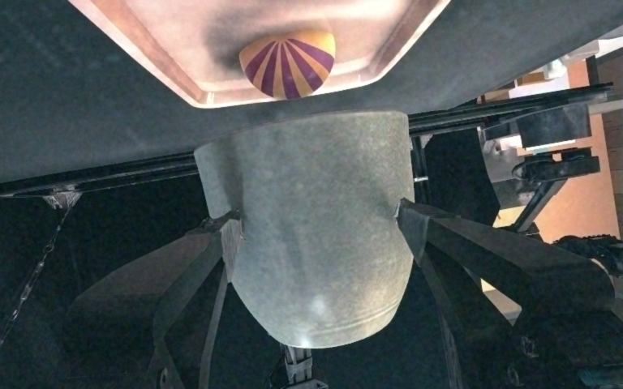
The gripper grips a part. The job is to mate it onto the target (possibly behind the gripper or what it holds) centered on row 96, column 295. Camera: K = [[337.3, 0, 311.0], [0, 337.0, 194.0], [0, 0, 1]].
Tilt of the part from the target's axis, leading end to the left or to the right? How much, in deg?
0°
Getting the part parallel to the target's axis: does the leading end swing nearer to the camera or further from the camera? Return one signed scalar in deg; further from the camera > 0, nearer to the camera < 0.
0
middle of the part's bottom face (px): (302, 136)
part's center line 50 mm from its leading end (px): (315, 218)
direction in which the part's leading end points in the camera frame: [-0.16, -0.99, -0.02]
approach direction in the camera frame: [-0.17, -0.99, -0.02]
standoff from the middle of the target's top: 24 mm
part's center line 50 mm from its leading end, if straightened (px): (316, 218)
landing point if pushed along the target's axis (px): (295, 97)
